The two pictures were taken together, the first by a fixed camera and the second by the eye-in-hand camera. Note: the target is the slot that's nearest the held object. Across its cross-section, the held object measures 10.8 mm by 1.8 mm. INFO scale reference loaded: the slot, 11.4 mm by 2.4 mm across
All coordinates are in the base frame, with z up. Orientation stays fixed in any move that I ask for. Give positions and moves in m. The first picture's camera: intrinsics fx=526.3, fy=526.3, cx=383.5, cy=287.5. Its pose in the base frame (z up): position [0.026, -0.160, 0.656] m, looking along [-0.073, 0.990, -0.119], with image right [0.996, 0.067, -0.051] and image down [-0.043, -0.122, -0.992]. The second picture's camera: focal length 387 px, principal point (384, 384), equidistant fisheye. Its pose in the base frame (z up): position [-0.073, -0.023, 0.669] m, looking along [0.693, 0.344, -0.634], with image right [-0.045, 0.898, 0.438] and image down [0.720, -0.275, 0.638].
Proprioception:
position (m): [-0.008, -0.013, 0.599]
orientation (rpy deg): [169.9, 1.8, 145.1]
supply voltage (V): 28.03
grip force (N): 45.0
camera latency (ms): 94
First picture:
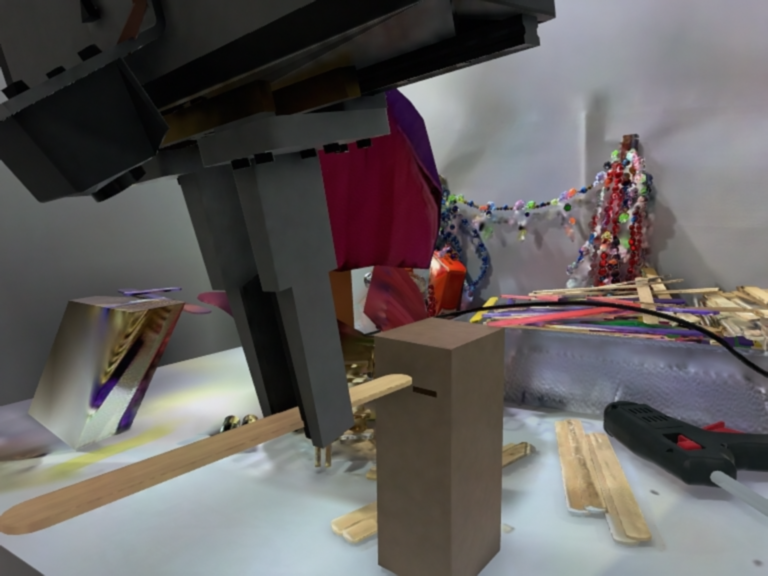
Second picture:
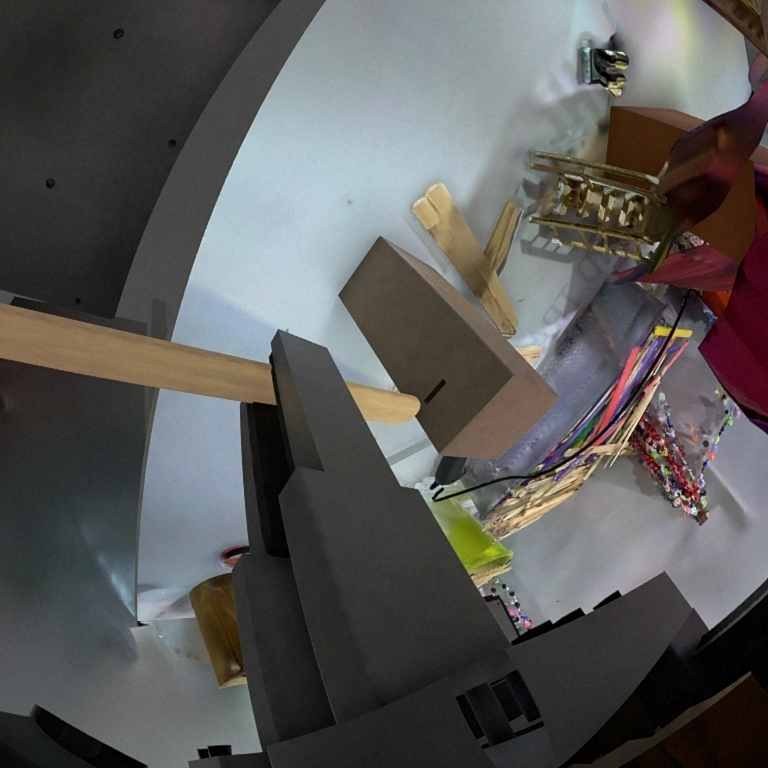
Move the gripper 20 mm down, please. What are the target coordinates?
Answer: [-0.008, -0.013, 0.579]
